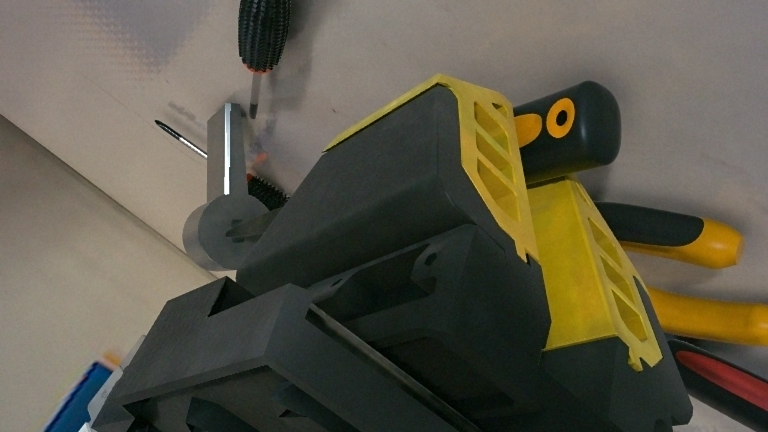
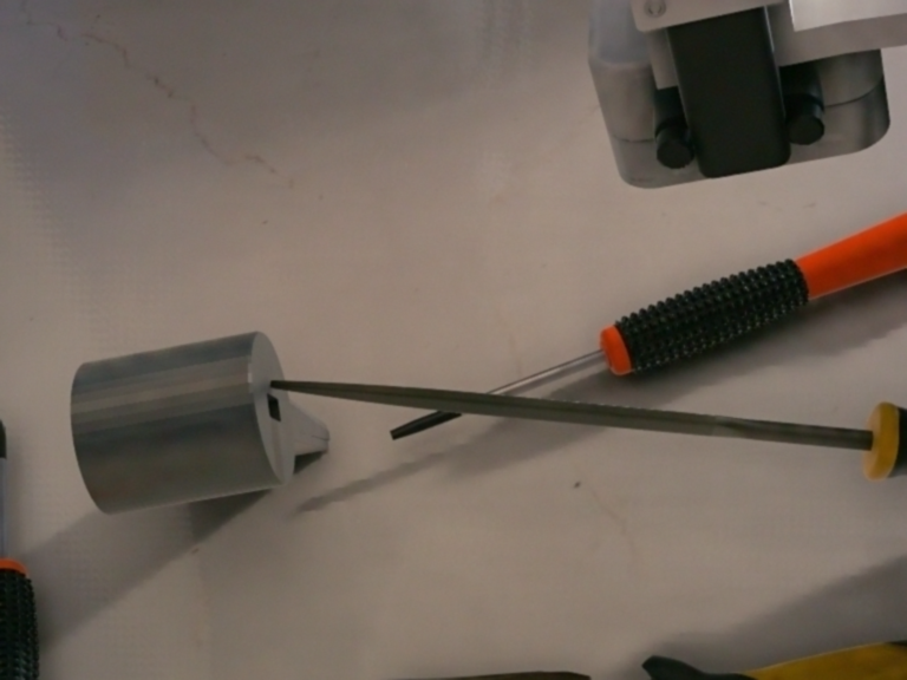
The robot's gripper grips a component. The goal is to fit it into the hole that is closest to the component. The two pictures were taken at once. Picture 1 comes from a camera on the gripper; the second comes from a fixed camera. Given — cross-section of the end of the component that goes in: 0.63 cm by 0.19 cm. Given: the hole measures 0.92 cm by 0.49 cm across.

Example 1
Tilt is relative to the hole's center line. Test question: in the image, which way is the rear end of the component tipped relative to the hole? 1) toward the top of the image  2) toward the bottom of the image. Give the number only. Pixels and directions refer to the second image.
2
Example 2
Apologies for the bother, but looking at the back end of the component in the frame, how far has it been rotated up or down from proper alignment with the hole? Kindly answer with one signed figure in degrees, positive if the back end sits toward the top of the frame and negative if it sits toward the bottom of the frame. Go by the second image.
-15°
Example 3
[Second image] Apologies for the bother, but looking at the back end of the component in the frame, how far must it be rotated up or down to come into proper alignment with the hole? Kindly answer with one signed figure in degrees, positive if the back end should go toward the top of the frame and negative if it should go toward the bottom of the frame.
+15°
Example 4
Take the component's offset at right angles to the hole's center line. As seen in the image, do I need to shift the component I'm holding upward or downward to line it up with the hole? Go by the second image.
downward
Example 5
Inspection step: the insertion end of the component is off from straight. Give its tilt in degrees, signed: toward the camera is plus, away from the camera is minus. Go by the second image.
2°
